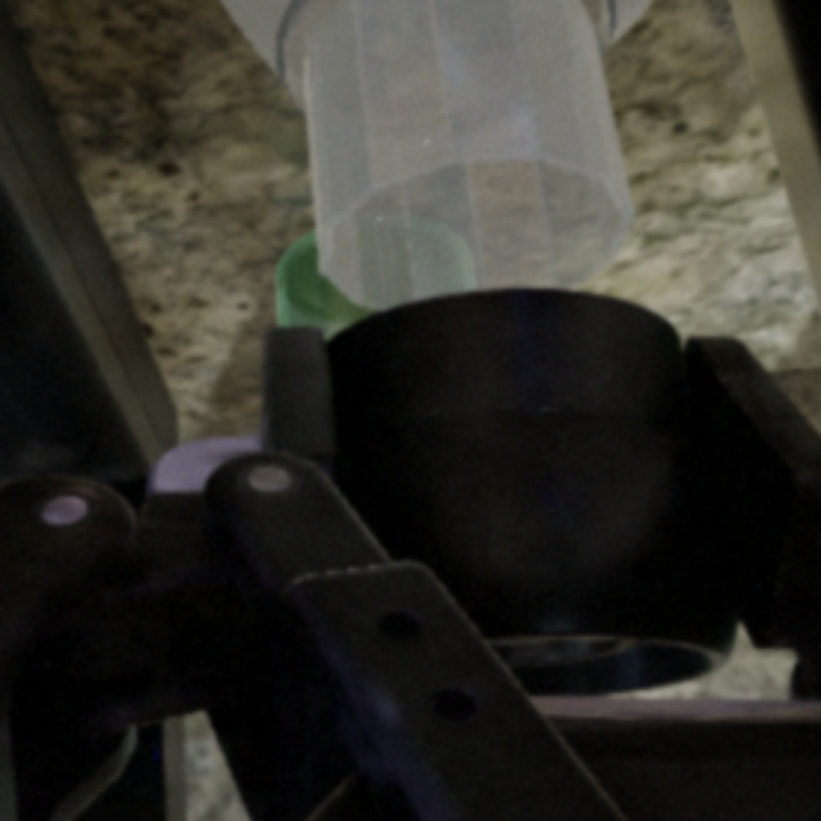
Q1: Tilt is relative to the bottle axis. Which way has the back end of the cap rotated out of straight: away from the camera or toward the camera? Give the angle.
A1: Away from the camera, 4.2°
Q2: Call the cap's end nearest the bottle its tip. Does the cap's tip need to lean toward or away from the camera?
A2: It needs to lean away from the camera.
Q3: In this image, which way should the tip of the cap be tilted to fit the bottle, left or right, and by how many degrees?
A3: Left, 3.4 degrees
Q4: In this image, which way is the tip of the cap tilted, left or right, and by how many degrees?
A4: Right, 3.4 degrees
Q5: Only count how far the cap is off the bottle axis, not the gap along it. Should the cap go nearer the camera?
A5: Yes
